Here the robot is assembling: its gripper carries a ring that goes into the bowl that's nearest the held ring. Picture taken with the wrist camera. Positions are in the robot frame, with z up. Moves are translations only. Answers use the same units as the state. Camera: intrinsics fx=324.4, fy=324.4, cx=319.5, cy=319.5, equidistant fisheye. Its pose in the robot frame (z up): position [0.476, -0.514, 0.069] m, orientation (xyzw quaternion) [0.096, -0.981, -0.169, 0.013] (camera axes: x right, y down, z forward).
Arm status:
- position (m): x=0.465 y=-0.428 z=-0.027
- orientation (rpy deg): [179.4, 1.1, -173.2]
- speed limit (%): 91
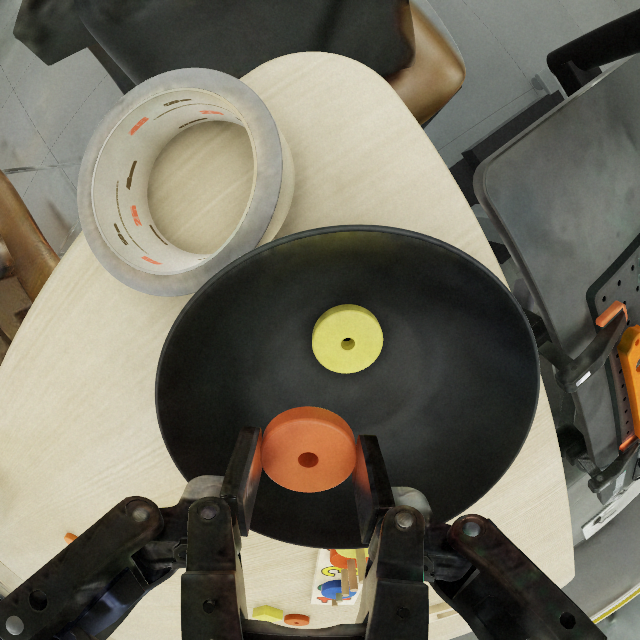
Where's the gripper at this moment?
x=0.465 y=-0.428 z=-0.027
